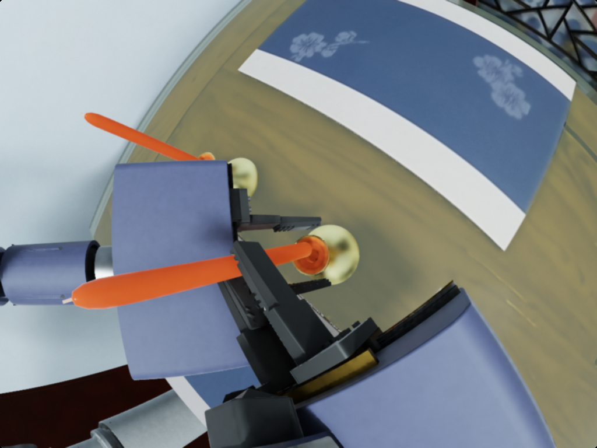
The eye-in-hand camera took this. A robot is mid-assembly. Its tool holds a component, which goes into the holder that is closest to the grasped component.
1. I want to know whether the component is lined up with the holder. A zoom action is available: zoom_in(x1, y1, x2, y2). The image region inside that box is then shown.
zoom_in(270, 210, 370, 310)
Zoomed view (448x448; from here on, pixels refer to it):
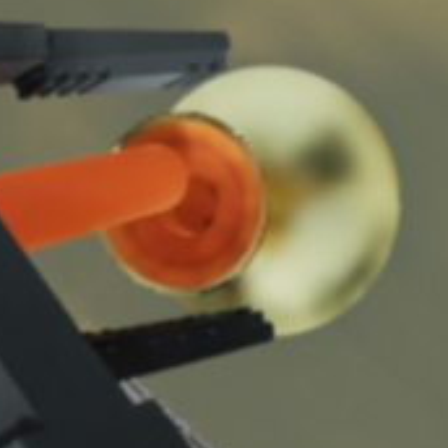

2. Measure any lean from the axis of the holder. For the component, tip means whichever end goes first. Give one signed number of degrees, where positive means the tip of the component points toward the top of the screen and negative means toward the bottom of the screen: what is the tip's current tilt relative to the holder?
7

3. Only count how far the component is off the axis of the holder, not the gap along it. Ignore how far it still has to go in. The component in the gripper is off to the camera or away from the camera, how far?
To the camera, 2.3 mm.

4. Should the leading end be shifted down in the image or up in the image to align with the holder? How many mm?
4.9 mm down

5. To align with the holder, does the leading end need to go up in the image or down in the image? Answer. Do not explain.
down

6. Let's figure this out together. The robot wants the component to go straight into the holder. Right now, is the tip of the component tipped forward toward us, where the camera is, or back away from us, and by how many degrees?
Forward toward us, 6 degrees.
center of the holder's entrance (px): (179, 203)
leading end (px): (159, 176)
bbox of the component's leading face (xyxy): [130, 143, 190, 209]
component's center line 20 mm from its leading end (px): (106, 189)
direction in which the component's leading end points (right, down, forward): [0.45, -0.02, 0.89]
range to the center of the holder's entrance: 21.8 cm
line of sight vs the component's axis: 26°
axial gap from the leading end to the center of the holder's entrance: 18.2 mm
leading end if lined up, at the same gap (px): (146, 204)
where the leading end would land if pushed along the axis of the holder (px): (191, 177)
